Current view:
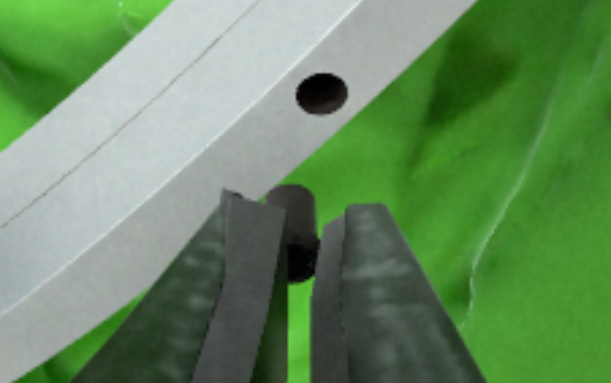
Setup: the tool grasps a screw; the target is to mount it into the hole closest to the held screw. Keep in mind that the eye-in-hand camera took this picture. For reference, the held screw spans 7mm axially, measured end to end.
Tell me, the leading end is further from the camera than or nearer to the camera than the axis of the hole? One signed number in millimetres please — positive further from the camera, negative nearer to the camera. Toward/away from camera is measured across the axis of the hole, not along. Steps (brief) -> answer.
Leading end at [289, 203], hole at [321, 94]
Gap along the axis ≈ 11.7 mm
Pushed straight in, it lands at [279, 114]
Its miss has a component of 14.3 px further from the camera
Scale that way ≈ 9.42 px/mm
Offset = 14.3 / 9.42 = 1.5 mm
So: 1.5
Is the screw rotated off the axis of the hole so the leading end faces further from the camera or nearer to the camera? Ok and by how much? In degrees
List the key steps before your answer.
If it were straight, the screw would be seen about 41° from end-on
It's seen about 41° from end-on
Its rear end leans 41 - 41 = 0°
So: 0°
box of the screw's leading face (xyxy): [263, 183, 315, 223]
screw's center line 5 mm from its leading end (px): [290, 246]
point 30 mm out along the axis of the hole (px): [362, 353]
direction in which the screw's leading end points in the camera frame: [-0.03, -0.62, 0.78]
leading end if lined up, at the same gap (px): [335, 182]
